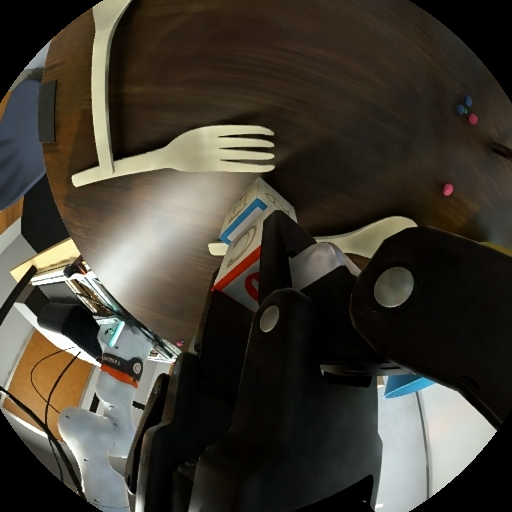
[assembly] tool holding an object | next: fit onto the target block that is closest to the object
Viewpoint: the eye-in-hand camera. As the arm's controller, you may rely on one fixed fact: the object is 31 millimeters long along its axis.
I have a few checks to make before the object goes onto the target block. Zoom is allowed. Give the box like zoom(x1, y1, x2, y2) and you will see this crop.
zoom(160, 150, 340, 330)
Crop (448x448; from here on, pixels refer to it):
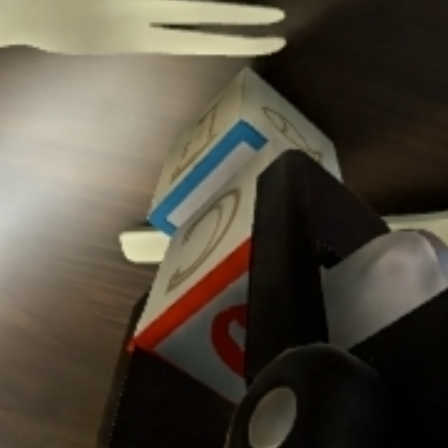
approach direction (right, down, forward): [0.07, -0.65, 0.76]
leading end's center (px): (279, 237)
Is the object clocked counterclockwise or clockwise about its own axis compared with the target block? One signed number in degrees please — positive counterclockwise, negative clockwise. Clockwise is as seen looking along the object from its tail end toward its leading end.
-0.4
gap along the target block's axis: 3 mm
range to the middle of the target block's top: 9.7 cm
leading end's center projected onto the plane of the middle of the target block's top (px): (279, 226)
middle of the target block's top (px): (246, 218)
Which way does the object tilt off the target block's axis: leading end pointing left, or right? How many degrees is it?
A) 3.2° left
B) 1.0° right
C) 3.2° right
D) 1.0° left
C
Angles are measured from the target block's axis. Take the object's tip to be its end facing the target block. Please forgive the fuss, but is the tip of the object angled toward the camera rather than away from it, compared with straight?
No
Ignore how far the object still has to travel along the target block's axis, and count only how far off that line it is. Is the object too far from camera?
Yes
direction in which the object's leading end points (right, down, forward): [0.13, -0.59, 0.80]
